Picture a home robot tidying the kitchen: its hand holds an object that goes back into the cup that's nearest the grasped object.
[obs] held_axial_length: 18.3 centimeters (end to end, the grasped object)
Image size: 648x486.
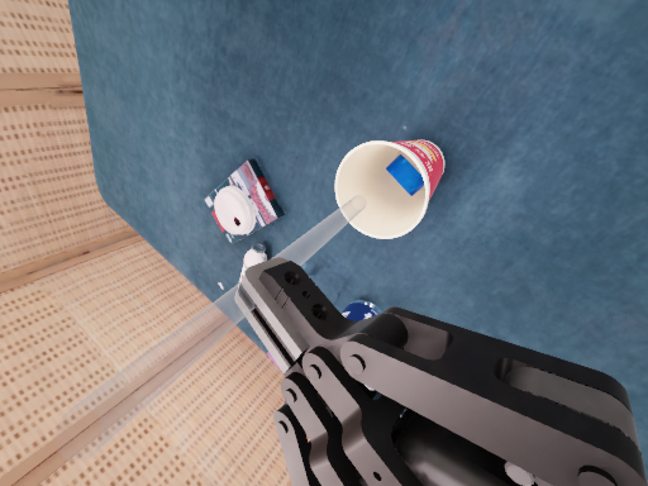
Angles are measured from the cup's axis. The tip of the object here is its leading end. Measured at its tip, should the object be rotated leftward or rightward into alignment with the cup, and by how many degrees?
Rightward, 6°

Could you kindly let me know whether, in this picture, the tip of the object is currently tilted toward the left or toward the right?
The tip is tilted toward the left.

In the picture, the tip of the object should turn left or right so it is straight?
right
